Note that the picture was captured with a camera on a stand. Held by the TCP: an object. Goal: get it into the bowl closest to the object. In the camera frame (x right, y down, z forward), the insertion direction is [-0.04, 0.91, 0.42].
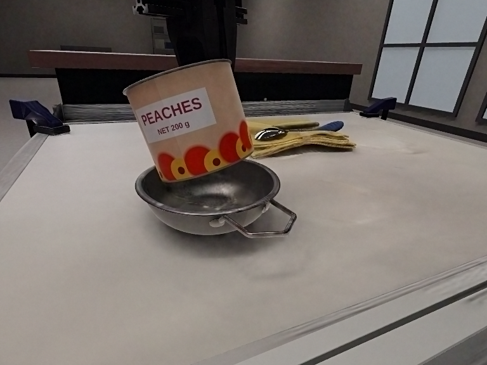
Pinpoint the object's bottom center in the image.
[208, 163]
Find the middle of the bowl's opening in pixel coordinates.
[209, 177]
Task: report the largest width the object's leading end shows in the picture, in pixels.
98 px
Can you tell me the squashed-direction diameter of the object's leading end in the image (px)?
18 px
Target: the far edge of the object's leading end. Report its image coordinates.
[210, 154]
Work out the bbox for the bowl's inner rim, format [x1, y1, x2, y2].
[142, 155, 273, 210]
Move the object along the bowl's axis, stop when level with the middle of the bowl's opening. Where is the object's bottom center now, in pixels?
[208, 181]
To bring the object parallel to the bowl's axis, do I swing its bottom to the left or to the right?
left
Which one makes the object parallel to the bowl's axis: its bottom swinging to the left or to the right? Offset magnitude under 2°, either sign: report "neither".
left
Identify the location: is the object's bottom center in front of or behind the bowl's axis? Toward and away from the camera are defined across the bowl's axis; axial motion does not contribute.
in front
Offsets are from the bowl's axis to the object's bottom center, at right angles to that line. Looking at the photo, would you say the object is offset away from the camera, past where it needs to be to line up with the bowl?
No
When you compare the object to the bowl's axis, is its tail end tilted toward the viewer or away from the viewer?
away
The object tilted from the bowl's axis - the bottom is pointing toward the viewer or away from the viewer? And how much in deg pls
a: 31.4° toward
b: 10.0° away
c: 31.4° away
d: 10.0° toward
d
